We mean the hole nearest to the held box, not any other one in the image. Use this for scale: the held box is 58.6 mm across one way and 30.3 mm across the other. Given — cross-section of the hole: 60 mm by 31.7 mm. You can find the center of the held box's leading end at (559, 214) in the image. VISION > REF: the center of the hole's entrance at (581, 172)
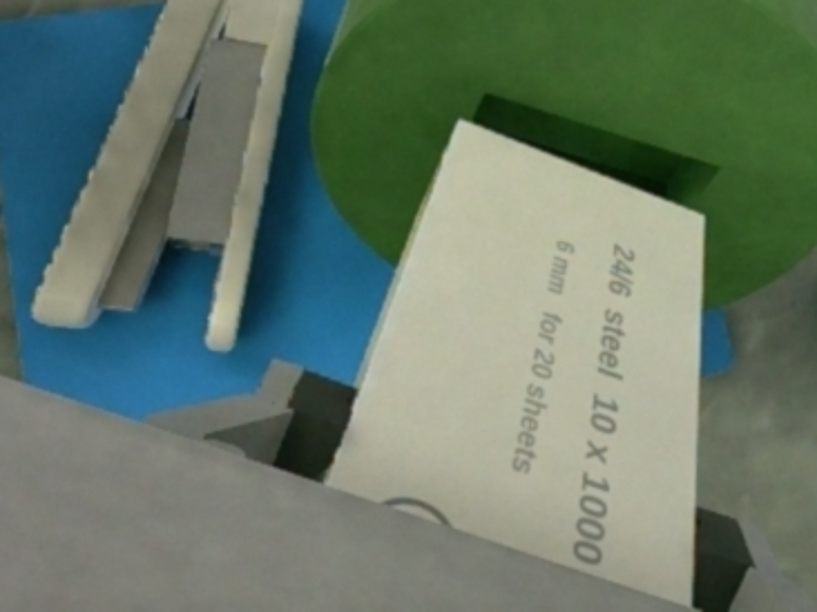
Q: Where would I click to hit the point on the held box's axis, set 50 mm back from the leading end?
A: (523, 387)

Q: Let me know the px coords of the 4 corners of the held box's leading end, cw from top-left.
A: (459, 117), (705, 214), (649, 301), (417, 213)

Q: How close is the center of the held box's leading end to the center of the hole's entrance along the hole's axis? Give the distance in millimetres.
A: 19.6 mm

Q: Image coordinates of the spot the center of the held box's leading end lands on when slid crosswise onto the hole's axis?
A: (577, 235)

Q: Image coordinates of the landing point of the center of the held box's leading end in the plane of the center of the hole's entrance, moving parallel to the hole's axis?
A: (565, 151)

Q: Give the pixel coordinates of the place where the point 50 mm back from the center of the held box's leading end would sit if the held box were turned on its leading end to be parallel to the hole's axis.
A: (540, 414)

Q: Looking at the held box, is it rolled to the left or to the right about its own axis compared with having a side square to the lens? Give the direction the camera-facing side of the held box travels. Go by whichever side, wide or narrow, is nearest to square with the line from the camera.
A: right

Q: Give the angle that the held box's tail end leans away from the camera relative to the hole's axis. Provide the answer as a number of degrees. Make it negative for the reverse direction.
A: -9

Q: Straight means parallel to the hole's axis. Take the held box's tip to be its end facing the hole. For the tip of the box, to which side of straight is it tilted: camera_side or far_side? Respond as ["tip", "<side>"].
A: ["tip", "far_side"]

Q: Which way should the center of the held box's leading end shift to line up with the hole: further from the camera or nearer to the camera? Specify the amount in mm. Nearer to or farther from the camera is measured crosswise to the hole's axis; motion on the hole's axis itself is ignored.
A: further, 6.9 mm

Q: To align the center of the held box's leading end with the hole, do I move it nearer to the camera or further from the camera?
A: further
